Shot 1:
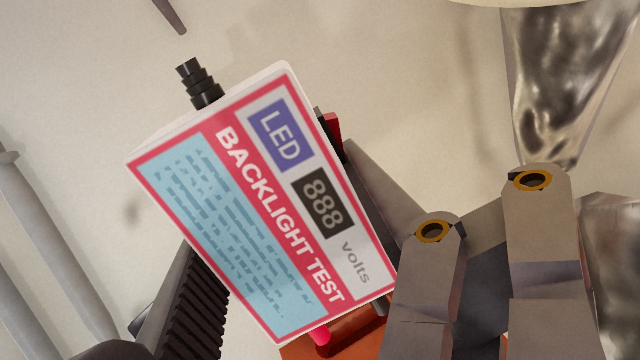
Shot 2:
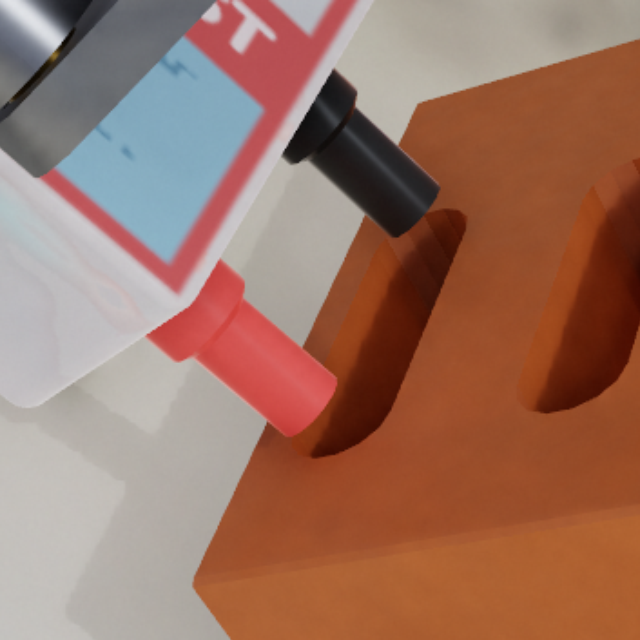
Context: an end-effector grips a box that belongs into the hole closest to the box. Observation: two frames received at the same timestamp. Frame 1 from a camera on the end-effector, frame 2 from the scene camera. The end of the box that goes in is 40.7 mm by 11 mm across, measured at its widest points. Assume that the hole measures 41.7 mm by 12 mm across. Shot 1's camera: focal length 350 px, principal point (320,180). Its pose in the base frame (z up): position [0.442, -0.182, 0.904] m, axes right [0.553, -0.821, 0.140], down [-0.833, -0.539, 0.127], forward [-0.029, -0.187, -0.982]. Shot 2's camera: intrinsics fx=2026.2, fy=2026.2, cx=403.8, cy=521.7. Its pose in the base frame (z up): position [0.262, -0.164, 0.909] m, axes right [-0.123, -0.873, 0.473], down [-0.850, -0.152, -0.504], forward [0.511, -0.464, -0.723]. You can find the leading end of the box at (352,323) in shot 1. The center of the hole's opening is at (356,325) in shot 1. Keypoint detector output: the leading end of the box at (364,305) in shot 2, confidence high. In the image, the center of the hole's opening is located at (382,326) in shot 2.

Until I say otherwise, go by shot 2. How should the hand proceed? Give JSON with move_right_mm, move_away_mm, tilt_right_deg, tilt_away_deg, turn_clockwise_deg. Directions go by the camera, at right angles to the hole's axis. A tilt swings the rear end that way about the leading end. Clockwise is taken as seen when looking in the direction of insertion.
{"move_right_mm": 0.5, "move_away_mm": 0.1, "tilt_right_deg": 17, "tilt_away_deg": -11, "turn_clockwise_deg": -9}
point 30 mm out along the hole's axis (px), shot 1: (335,298)
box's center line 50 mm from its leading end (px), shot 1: (297,241)
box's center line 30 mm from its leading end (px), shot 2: (151,117)
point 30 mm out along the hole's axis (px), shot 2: (247,98)
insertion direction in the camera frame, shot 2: [0.44, 0.70, 0.56]
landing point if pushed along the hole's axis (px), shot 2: (379,329)
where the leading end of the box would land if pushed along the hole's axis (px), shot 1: (355,325)

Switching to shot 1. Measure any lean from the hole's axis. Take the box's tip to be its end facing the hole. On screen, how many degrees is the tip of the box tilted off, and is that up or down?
18°, down
